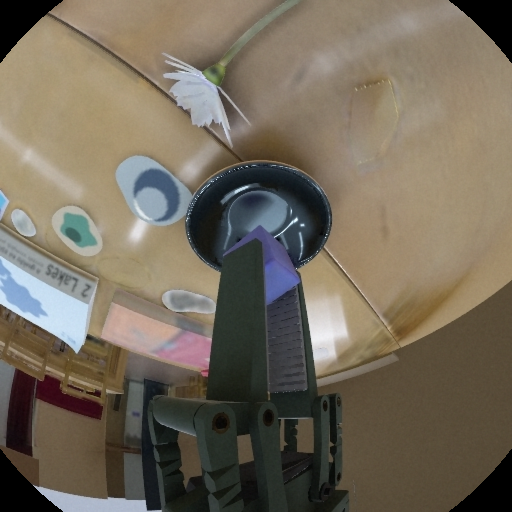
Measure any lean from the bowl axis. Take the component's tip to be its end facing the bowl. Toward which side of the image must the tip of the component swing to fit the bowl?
Right
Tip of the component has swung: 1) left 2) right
1
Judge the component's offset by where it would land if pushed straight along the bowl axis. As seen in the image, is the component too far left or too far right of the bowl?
Too far left
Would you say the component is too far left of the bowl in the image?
Yes
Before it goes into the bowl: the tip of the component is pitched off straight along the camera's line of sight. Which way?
Away from the lens
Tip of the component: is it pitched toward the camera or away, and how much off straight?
Away, 3°
